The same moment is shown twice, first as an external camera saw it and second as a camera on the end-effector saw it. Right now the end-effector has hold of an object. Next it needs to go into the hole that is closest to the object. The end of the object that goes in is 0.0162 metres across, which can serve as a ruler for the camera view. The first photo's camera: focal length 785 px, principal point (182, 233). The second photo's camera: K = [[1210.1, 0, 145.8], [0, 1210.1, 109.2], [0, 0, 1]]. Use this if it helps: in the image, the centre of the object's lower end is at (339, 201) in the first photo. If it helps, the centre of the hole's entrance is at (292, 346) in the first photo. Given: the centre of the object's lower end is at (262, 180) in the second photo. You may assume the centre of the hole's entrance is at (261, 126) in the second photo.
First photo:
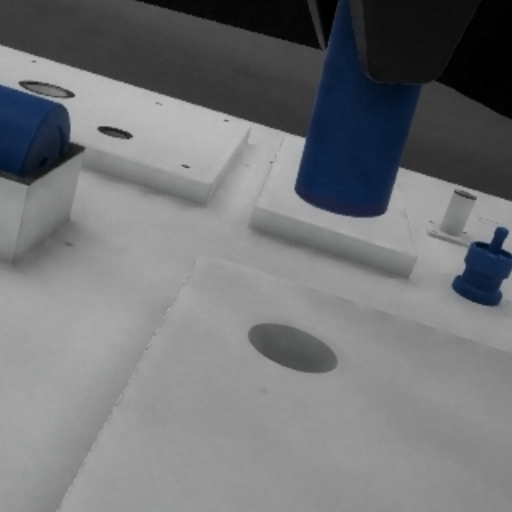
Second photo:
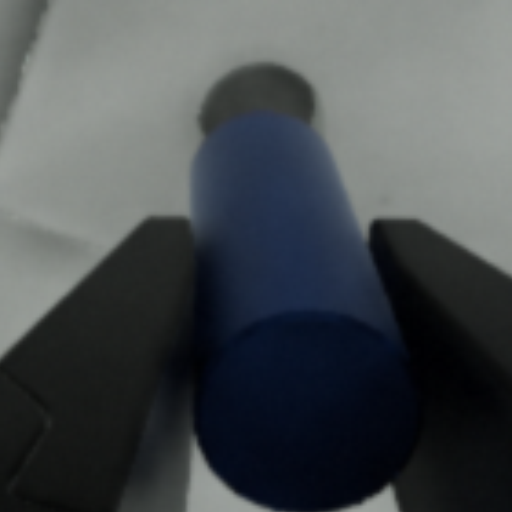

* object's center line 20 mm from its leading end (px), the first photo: (370, 86)
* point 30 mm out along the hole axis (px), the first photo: (347, 195)
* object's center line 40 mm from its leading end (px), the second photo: (294, 349)
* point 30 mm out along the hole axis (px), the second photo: (279, 182)
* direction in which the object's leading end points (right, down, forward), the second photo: [0.03, -0.27, 0.96]
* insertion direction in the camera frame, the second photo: [0.03, -0.19, 0.98]
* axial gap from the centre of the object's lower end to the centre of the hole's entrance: 28 mm
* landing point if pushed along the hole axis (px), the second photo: (248, 128)
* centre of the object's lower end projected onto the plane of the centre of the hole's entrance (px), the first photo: (289, 341)

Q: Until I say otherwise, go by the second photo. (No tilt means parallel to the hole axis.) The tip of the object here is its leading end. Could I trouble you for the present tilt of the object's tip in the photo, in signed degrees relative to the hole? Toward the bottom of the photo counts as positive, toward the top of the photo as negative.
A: -5°

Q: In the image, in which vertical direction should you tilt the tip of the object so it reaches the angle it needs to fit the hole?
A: Down

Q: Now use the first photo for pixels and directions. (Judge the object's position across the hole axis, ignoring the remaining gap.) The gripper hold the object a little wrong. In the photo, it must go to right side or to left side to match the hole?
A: Right side

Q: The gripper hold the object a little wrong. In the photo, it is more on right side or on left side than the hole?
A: Left side
